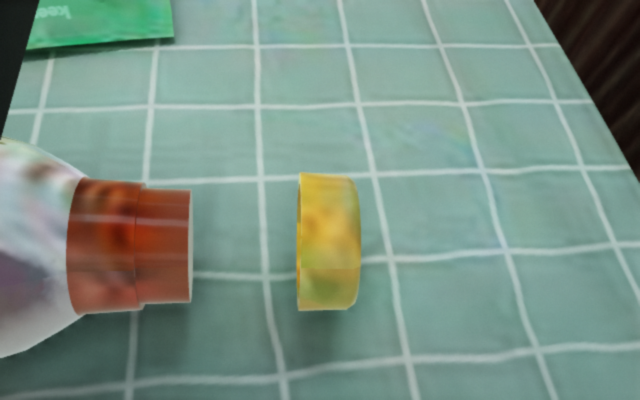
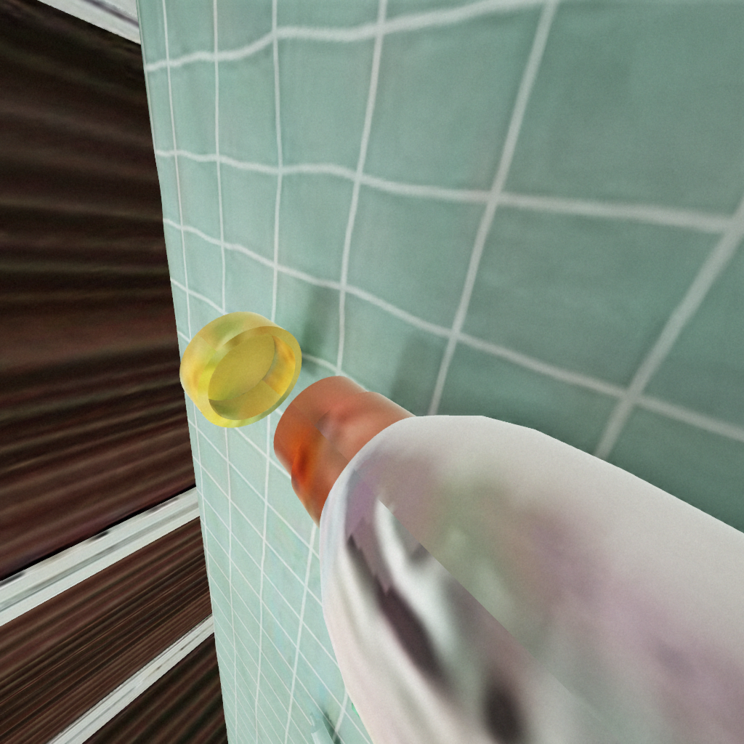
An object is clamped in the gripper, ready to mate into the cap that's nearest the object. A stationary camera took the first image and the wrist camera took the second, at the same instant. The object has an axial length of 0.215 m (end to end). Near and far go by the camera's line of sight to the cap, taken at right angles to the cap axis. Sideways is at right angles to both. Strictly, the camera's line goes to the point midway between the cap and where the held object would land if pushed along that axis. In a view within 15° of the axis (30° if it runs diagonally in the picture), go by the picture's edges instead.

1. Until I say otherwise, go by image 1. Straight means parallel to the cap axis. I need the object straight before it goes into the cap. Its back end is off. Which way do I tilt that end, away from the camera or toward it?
Away from the camera.

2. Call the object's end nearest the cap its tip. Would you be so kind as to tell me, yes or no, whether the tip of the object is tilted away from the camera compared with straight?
Yes

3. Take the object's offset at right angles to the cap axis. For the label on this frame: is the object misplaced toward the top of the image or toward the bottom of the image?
Bottom

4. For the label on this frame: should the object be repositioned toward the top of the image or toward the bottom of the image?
Top

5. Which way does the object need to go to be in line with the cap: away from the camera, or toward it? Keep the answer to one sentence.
It needs to go toward the camera.
